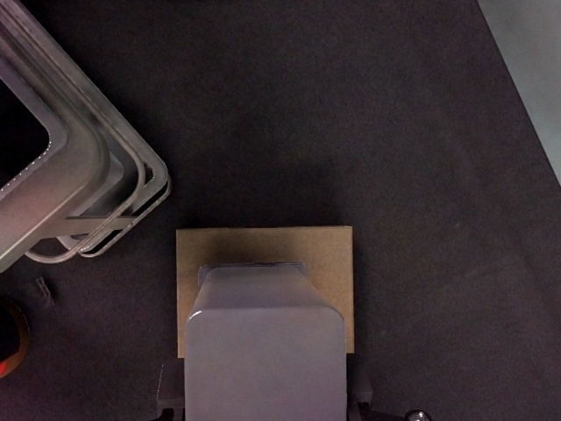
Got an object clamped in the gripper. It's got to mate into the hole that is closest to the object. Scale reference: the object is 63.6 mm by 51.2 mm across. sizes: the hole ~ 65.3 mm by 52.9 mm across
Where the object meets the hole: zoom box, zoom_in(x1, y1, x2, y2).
zoom_in(120, 131, 410, 421)
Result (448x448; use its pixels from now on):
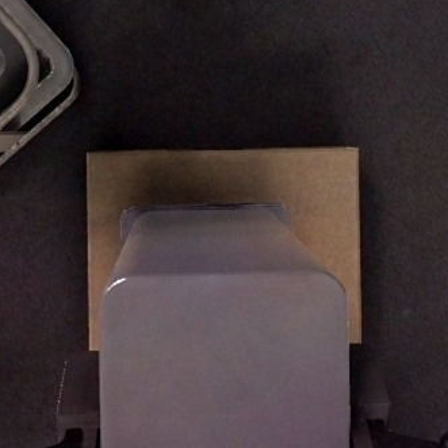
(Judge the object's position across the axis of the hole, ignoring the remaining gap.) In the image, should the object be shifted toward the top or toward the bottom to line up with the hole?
Toward the bottom
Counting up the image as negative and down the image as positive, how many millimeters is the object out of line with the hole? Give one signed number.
-3 mm
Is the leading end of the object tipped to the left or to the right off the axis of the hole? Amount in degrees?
right, 0.4°
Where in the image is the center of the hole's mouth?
(203, 304)
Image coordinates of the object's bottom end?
(207, 308)
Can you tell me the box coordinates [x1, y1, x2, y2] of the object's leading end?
[121, 201, 292, 416]
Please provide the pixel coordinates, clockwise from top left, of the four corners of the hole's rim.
(120, 205), (282, 202), (285, 401), (123, 407)
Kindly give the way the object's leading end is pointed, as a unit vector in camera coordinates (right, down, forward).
[-0.07, 0.01, 1.00]
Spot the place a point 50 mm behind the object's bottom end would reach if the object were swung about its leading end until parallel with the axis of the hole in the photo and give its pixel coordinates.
(214, 347)
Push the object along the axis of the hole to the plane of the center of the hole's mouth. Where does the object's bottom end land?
(205, 296)
